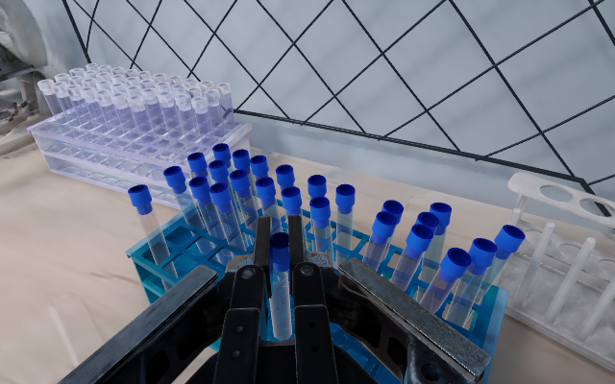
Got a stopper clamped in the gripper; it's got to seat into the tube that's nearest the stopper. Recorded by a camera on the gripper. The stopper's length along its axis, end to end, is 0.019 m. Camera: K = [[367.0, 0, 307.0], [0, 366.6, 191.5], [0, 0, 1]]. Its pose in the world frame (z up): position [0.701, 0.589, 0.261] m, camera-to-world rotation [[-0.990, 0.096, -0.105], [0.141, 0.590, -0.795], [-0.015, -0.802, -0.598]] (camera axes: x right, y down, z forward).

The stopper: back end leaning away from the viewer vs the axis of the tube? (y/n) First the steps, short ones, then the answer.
Leading end at (282, 266)
10 mm back along its center line: (281, 252)
If it were straight, that would be at (281, 253)
The difference has a component of 0.8 px away from the viewer
At about 1.36 px/mm, that's 0.8 / 1.36 = 0.6 mm
Its back end leans asin(0.6 / 10) = 3° that way, so its leading end points toward the viewer
Final answer: Yes

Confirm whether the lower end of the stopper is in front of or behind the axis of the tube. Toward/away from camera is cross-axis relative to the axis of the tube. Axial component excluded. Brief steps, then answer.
Leading end at (282, 266), tube at (277, 274)
Gap along the axis ≈ 4.6 mm
Pushed straight in, it lands at (283, 271)
Its miss has a component of 2.2 px away from the viewer
Scale that way ≈ 1.39 px/mm
Offset = 2.2 / 1.39 = 1.6 mm
Final answer: Behind

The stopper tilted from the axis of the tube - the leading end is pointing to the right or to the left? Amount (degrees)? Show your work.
Leading end at (282, 266)
10 mm back along its center line: (281, 252)
If it were straight, that would be at (281, 253)
The difference has a component of 0.0 px to the right
At about 1.88 px/mm, that's 0.0 / 1.88 = 0.0 mm
Its back end leans asin(0.0 / 10) = 0° that way
Final answer: 0°

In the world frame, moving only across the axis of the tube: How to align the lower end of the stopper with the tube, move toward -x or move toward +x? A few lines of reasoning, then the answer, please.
Move to the right ≈ -3.4 mm, along [-1.00, 0.01, 0.00]
Move away from the viewer ≈ -1.6 mm, along [-0.01, -1.00, 0.00]
x: -3.4 × -1.0 + -1.6 × -0.01 = 3.4 mm
Final answer: +x

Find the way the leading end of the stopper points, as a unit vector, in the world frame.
[0.00, 0.06, -1.00]

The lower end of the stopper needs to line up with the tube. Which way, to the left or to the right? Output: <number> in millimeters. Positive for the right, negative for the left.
-3.4

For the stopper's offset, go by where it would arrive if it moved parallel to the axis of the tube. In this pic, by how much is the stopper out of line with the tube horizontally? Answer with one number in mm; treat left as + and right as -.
-3.4 mm

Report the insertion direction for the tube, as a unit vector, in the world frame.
[0.00, 0.00, -1.00]

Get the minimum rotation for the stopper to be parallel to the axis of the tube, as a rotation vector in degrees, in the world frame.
[-4, 0, 0]

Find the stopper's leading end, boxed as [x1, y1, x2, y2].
[273, 259, 291, 272]

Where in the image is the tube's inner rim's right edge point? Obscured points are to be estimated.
(286, 273)

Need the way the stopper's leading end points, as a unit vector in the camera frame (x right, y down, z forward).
[0.02, 0.84, 0.55]

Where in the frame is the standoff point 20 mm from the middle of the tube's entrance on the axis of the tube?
(274, 249)

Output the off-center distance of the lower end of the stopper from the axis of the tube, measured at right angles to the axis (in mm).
3.7 mm
